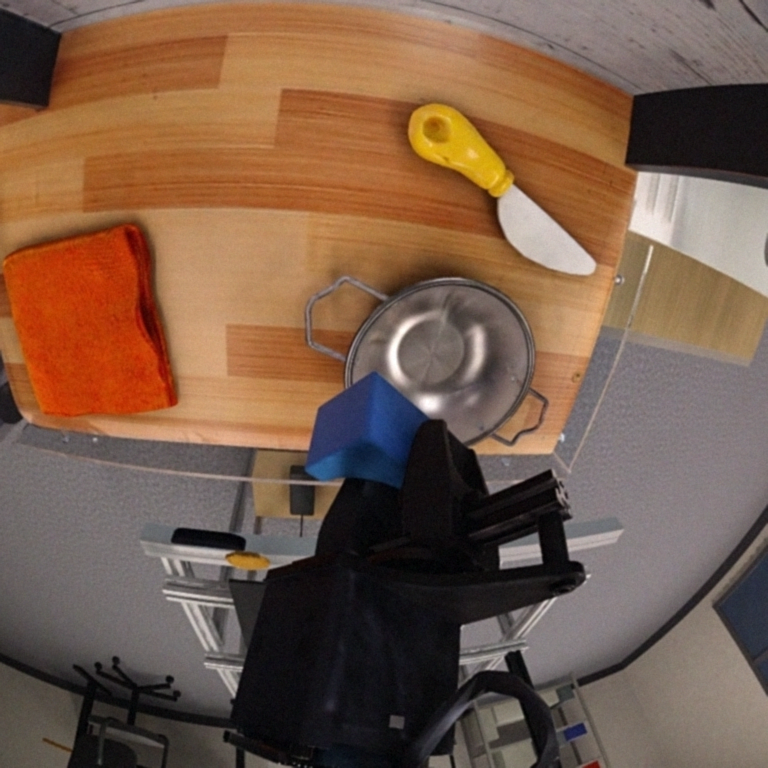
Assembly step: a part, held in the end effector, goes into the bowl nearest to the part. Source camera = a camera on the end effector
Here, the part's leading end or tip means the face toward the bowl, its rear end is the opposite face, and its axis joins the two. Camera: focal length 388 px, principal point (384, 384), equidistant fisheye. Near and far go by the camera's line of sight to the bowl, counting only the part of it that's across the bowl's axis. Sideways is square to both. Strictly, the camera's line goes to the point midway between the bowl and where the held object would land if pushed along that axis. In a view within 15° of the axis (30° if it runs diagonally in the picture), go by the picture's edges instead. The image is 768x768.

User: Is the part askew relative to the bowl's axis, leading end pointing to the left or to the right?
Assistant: right
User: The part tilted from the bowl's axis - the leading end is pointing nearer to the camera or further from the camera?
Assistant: nearer
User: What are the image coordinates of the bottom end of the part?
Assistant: (397, 431)
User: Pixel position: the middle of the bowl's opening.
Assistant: (446, 377)
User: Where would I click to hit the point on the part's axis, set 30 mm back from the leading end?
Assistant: (395, 496)
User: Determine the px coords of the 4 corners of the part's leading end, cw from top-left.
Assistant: (316, 407), (374, 368), (470, 452), (414, 478)
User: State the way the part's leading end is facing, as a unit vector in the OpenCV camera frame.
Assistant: [0.05, -0.67, 0.74]
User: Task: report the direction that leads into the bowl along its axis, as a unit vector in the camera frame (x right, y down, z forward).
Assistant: [-0.13, -0.47, 0.87]
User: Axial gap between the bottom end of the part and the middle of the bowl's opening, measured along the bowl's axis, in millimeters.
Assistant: 36.5 mm
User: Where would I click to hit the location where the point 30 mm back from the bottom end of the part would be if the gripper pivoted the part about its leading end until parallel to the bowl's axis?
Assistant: (411, 482)
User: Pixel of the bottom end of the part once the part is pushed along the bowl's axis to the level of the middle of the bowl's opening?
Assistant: (385, 387)
